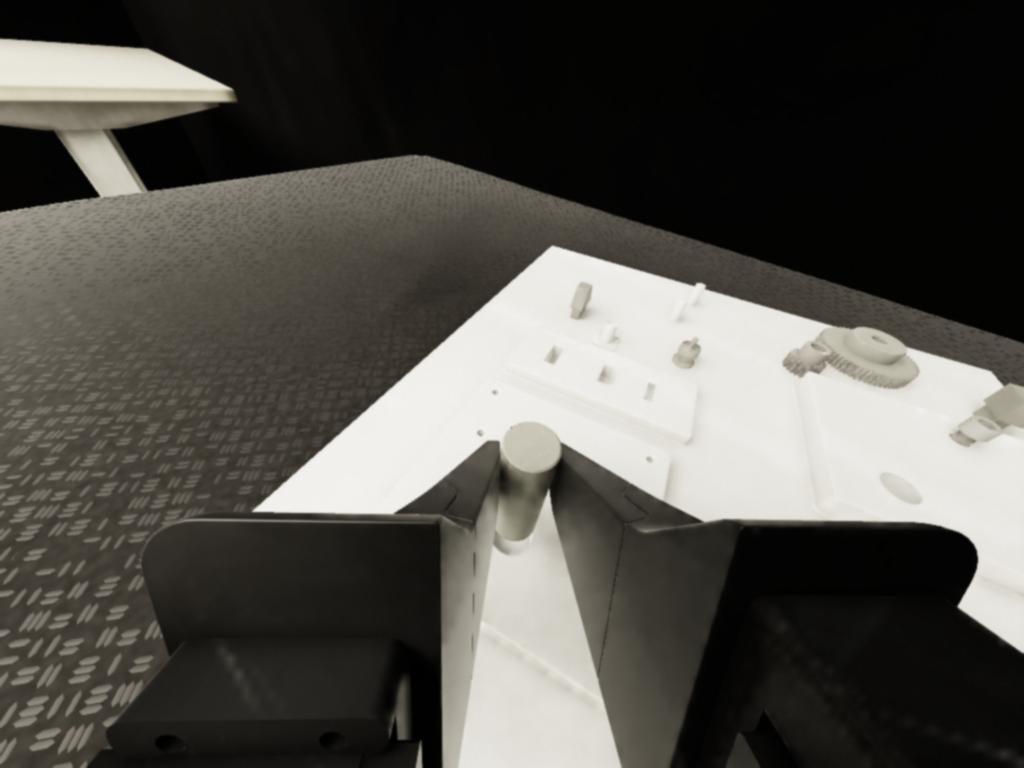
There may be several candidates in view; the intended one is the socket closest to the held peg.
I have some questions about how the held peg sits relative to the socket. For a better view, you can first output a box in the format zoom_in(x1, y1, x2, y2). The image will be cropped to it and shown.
zoom_in(410, 380, 610, 580)
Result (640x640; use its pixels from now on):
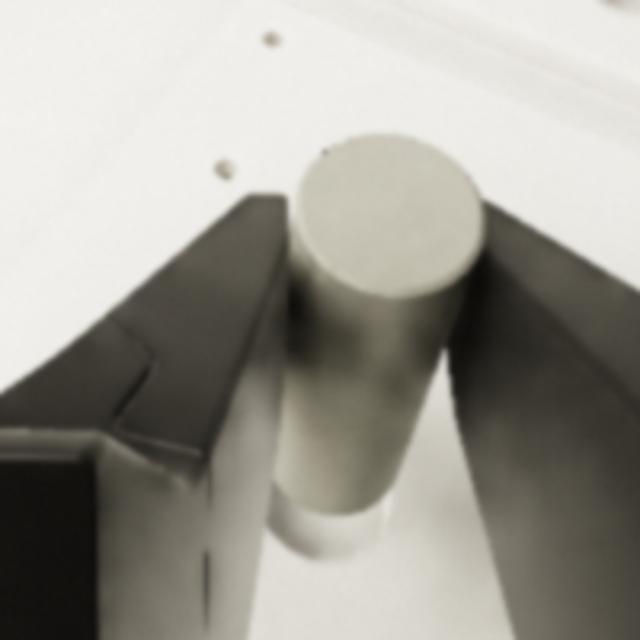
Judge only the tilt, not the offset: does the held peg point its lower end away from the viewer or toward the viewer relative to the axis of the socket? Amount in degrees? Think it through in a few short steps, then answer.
If it were straight, the held peg would be seen about 24° from end-on
It's seen about 23° from end-on
Its back end leans 24 - 23 = 1° toward the viewer, so its lower end points away from the viewer
Answer: 1° away
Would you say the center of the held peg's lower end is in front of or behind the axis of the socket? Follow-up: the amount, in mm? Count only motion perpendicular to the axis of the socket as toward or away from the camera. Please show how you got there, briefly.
Lower end at (333, 445), socket at (325, 489)
Gap along the axis ≈ 18.3 mm
Pushed straight in, it lands at (320, 505)
Its miss has a component of 16.8 px toward the viewer
Scale that way ≈ 7.89 px/mm
Offset = 16.8 / 7.89 = 2.1 mm
Answer: 2.1 mm in front
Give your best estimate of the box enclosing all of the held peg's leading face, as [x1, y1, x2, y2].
[264, 379, 402, 518]
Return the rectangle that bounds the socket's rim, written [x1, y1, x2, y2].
[258, 424, 390, 559]
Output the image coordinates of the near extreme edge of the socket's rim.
(310, 558)
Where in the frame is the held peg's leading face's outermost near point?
(318, 516)
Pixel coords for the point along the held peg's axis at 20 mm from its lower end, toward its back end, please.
(352, 367)
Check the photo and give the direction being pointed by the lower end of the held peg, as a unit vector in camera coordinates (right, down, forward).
[-0.09, 0.69, 0.72]
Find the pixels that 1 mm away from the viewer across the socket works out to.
7.8
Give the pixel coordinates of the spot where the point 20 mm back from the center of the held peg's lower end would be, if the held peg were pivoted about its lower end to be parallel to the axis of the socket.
(351, 364)
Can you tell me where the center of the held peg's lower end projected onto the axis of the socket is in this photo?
(338, 428)
